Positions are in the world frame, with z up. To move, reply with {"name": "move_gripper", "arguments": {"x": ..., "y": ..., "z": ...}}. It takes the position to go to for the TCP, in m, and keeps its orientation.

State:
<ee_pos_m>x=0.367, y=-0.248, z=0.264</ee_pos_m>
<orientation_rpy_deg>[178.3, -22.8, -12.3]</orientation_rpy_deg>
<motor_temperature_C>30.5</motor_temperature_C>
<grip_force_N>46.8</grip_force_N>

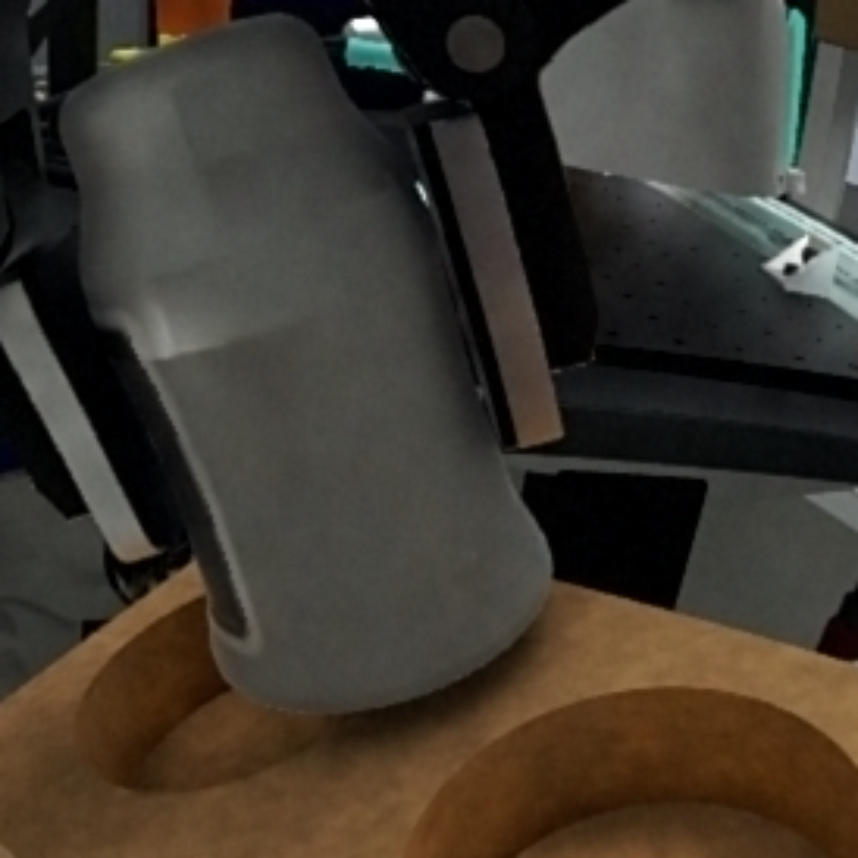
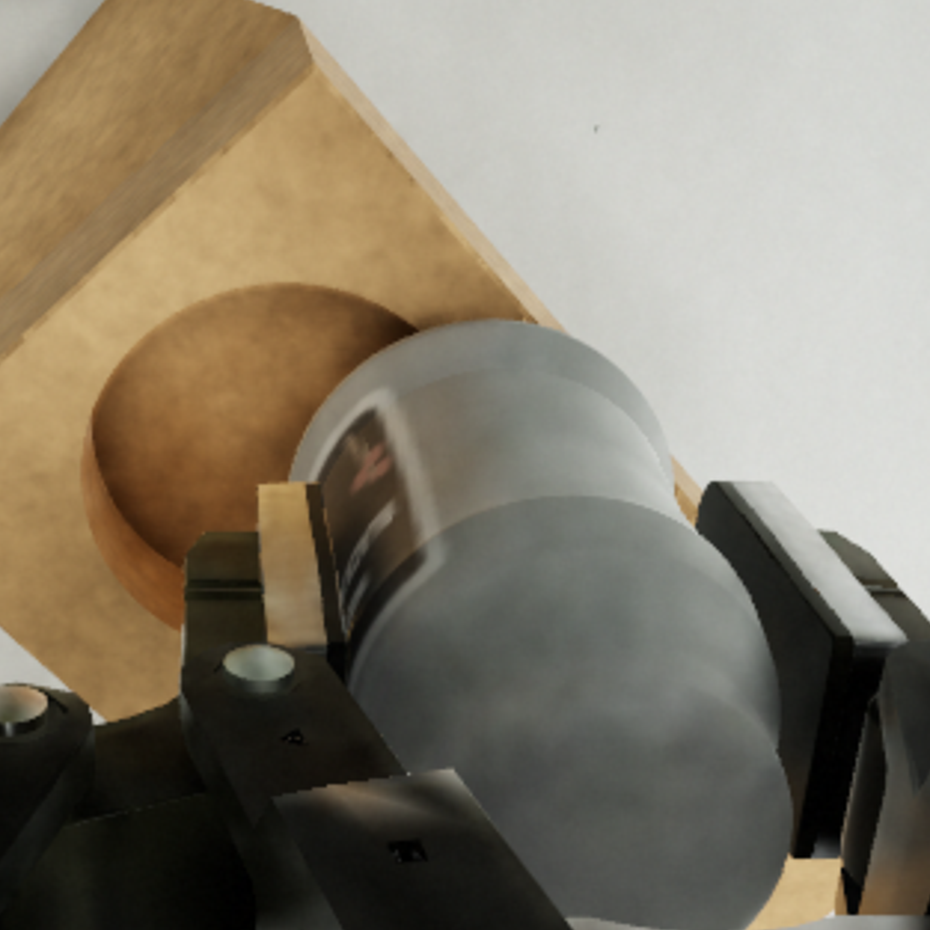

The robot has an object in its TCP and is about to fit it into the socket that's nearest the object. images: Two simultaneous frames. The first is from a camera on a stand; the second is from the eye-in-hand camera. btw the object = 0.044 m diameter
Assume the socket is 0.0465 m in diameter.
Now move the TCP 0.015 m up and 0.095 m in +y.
{"name": "move_gripper", "arguments": {"x": 0.367, "y": -0.153, "z": 0.279}}
